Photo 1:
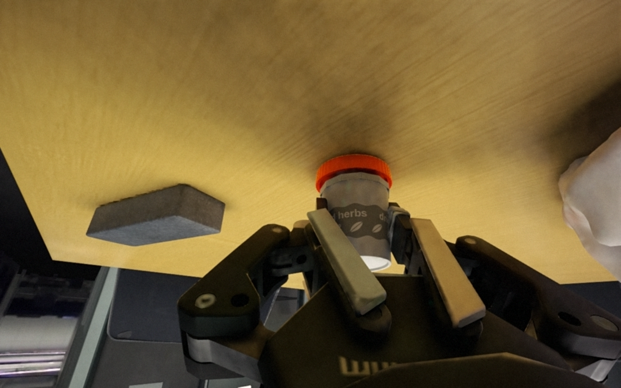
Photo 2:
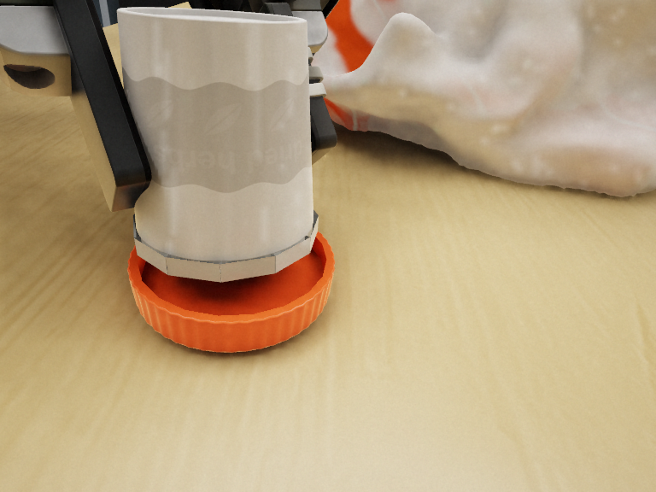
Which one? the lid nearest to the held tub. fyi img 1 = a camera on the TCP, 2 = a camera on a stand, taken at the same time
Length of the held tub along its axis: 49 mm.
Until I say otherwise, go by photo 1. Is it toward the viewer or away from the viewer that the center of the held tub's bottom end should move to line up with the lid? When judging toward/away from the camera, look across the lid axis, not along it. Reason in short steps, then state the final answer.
Photo 1: leading end at [354, 191], lid at [353, 186]
Photo 2: leading end at [229, 231], lid at [236, 253]
Let g be the gap along the axis, d the offset away from photo 1's camera, and s the offset to the right in photo 1
s ≈ 0.5 mm
In photo 1 it looks 2.9 mm out along the axis: 0.89 g + 0.45 d = 2.9
In photo 2 it looks 5.7 mm out along the axis: 0.82 g - 0.46 d + 0.34 s = 5.7
Solving: g = 4.9 mm, d = -3.3 mm
So: Away

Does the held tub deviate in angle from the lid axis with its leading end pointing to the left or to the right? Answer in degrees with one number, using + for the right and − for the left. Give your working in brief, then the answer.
Leading end at [354, 191]
30 mm back along its center line: [356, 233]
If it were straight, that would be at [355, 234]
The difference has a component of 0.9 px to the right
At about 1.65 px/mm, that's 0.9 / 1.65 = 0.5 mm
Its back end leans asin(0.5 / 30) = 1° that way, so its leading end points to the left
So: -1

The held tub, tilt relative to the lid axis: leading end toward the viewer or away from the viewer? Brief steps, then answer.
Leading end at [354, 191]
30 mm back along its center line: [356, 233]
If it were straight, that would be at [355, 234]
The difference has a component of 1.0 px toward the viewer
At about 0.48 px/mm, that's 1.0 / 0.48 = 2.1 mm
Its back end leans asin(2.1 / 30) = 4° that way, so its leading end points away from the viewer
So: Away
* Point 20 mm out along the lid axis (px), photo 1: [354, 214]
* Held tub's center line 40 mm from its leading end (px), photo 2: [219, 64]
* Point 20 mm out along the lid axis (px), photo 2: [234, 182]
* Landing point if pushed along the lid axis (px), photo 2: [229, 246]
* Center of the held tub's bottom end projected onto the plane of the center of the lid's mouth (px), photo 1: [353, 184]

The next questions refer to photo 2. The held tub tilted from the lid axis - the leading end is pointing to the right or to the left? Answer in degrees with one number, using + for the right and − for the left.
+1

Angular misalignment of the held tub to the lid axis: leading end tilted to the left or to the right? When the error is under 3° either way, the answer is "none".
none
